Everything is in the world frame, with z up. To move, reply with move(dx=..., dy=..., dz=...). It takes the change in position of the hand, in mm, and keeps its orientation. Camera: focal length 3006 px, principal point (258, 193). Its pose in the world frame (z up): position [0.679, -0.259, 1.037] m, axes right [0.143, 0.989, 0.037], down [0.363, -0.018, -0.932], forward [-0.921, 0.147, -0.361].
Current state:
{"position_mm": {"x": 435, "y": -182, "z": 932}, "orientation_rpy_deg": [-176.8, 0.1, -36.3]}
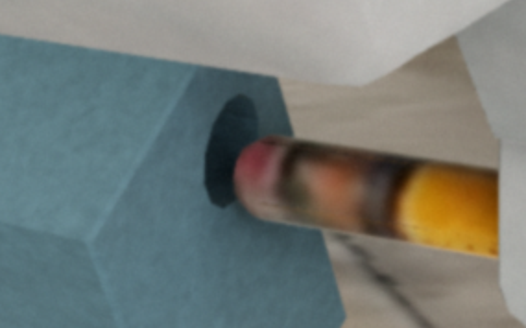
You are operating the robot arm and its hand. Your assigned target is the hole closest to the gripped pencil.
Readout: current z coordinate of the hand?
932 mm
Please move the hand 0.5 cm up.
move(dx=0, dy=0, dz=5)
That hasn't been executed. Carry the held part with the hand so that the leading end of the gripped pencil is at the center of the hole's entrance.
move(dx=2, dy=-2, dz=3)
